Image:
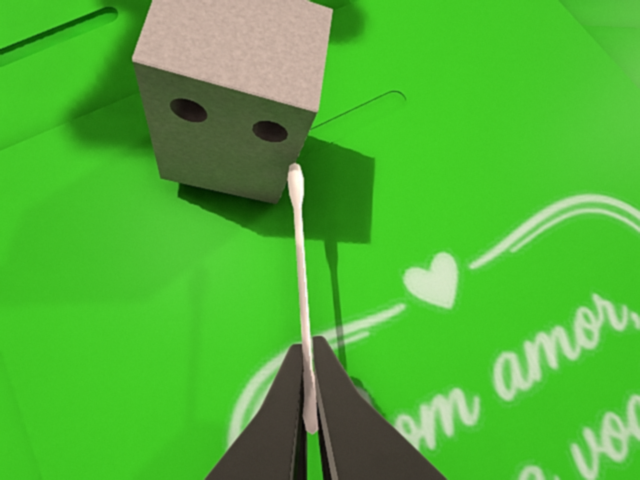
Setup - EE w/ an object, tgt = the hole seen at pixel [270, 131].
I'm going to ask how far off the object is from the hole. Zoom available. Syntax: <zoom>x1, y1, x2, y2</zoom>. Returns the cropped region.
<zoom>200, 70, 380, 250</zoom>
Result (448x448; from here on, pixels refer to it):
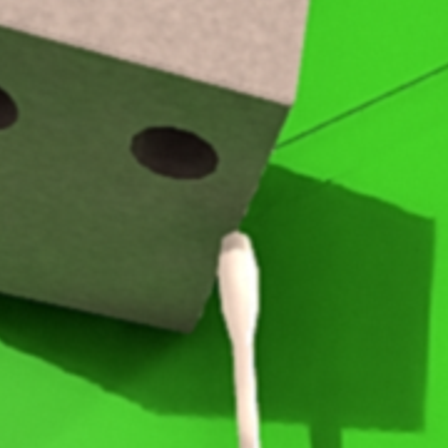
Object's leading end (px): [235, 231]
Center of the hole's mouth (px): [174, 154]
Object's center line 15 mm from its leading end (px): [242, 339]
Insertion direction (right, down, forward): [0.12, -0.93, 0.34]
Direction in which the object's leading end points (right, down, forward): [-0.08, -0.94, 0.32]
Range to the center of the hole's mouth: 11.9 cm
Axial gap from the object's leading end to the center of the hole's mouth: 0.0015 m
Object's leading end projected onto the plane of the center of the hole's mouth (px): [236, 221]
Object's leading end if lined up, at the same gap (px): [172, 165]
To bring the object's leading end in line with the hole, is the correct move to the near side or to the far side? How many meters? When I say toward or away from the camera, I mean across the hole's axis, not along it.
Near side, 0.0120 m
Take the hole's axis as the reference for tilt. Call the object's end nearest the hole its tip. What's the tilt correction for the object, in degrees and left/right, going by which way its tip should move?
11° right
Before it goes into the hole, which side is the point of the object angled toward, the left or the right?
It's angled toward the left.
